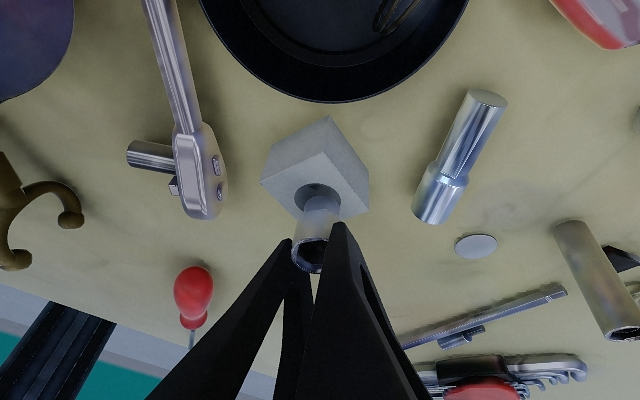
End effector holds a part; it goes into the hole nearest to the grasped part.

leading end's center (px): (322, 210)
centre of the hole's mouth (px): (317, 200)
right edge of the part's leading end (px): (340, 212)
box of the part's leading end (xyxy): [304, 195, 340, 224]
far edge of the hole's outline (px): (315, 216)
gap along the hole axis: 1.4 mm
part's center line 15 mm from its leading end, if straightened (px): (318, 241)
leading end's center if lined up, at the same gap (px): (317, 203)
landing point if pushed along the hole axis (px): (322, 207)
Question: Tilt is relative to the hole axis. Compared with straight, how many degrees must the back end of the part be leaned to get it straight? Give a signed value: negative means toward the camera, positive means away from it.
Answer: +9°
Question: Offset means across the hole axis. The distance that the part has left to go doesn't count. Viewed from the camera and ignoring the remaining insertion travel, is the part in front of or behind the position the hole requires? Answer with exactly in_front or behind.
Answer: behind
